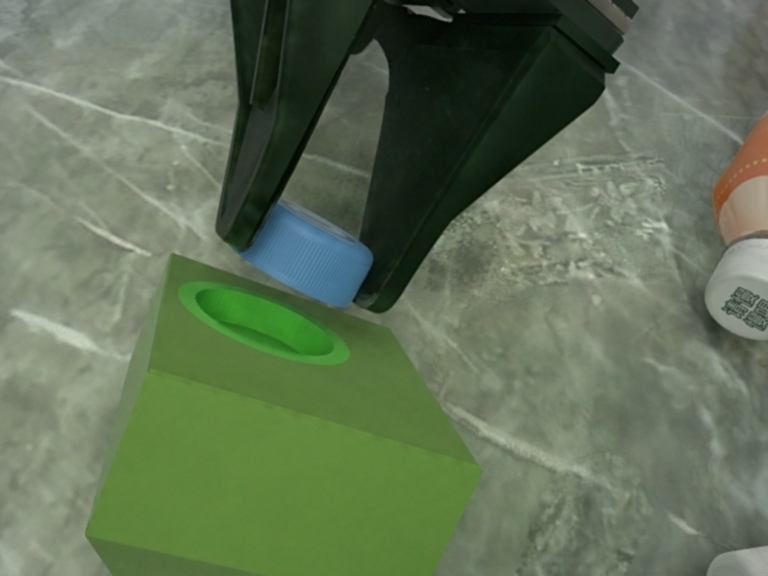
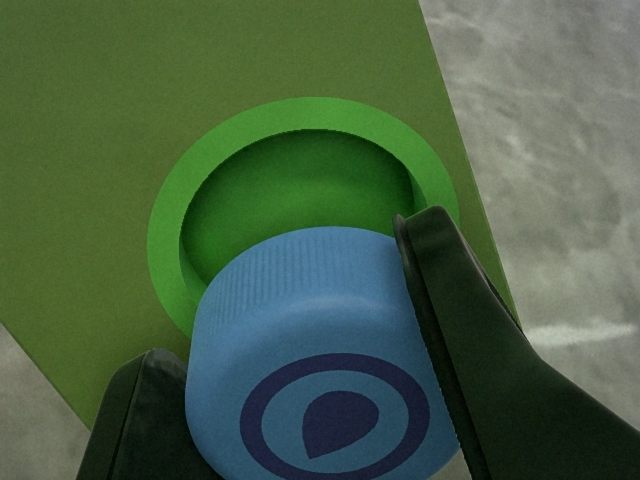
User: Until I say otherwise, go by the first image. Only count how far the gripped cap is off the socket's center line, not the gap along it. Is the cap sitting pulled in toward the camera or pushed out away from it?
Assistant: Pushed out away from the camera, 6.5 mm.
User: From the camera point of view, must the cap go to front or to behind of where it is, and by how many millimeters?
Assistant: To front, 6.5 mm
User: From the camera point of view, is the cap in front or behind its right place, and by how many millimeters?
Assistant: Behind, 6.5 mm
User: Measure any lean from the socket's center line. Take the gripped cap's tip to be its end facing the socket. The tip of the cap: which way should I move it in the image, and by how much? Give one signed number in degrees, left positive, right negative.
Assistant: -7°
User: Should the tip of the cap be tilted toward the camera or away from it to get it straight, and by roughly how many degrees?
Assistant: Away from the camera, 3°
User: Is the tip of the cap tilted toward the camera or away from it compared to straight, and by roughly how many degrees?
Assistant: Toward the camera, 3°
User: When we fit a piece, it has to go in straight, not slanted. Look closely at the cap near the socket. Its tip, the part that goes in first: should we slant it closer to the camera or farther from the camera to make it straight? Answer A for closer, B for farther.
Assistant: B
